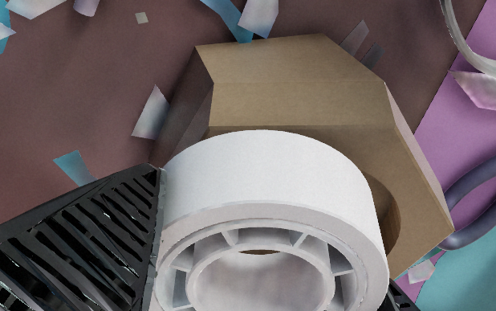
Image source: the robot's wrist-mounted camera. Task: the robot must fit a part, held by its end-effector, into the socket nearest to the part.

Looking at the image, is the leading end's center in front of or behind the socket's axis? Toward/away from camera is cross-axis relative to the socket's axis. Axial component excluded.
In front
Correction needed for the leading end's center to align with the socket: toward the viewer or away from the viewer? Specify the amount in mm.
Away, 25.5 mm
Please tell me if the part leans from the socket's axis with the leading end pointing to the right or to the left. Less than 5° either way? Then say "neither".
neither
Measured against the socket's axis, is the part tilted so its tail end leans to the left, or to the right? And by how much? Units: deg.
Right, 1°
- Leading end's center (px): (259, 217)
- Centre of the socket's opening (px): (297, 232)
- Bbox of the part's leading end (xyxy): [146, 129, 373, 284]
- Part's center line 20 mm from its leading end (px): (260, 290)
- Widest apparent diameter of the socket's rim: 204 px
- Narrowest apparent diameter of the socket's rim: 133 px
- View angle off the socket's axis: 50°
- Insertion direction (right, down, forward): [0.03, -0.68, 0.74]
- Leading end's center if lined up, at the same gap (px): (299, 281)
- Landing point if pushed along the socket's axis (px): (260, 167)
